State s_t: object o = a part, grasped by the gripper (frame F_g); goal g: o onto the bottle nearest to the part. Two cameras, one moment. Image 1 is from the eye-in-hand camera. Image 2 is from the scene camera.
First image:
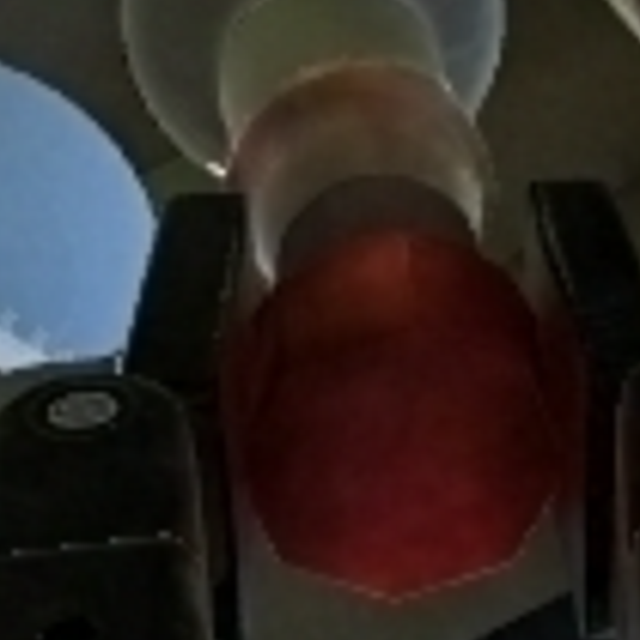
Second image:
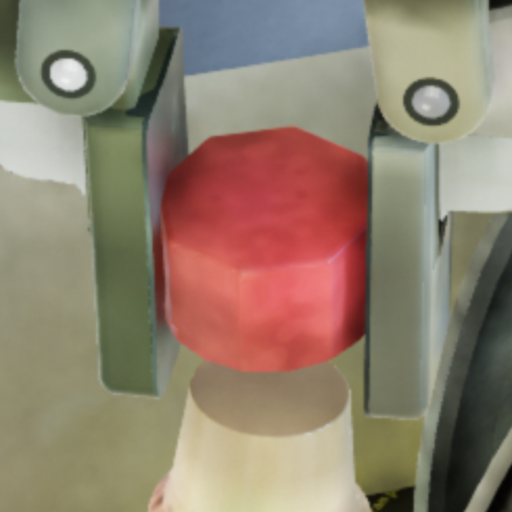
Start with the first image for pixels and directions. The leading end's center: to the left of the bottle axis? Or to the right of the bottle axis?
left
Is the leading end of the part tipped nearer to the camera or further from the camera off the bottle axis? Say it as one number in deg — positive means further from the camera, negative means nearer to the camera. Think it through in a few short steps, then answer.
If it were straight, the part would be seen about 26° from end-on
It's seen about 32° from end-on
Its back end leans 32 - 26 = 6° further from the camera, so its leading end points nearer to the camera
=> -6
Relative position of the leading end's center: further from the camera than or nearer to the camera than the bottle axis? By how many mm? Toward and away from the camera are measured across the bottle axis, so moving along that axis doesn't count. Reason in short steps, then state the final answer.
The first image: leading end at [393, 365], bottle at [379, 271]
The second image: leading end at [271, 297], bottle at [270, 389]
Let g be the gap along the axis, d the offset away from the first image's camera, and s the offset to the right in the first image
s ≈ -0.8 mm
In the first image it looks 7.6 mm out along the axis: 0.39 g + 0.92 d + 0.01 s = 7.6
In the second image it looks 10.1 mm out along the axis: 0.81 g - 0.59 d + 0.03 s = 10.1
Solving: g = 14.2 mm, d = 2.3 mm
=> further, 2.3 mm
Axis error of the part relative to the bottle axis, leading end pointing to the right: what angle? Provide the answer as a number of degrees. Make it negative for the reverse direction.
5
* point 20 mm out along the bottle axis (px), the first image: [403, 368]
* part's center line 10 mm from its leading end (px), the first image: [398, 435]
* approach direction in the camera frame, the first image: [-0.11, -0.39, 0.91]
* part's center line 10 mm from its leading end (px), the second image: [268, 228]
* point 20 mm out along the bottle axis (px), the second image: [280, 242]
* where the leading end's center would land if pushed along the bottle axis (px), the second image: [263, 400]
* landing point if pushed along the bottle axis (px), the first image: [377, 297]
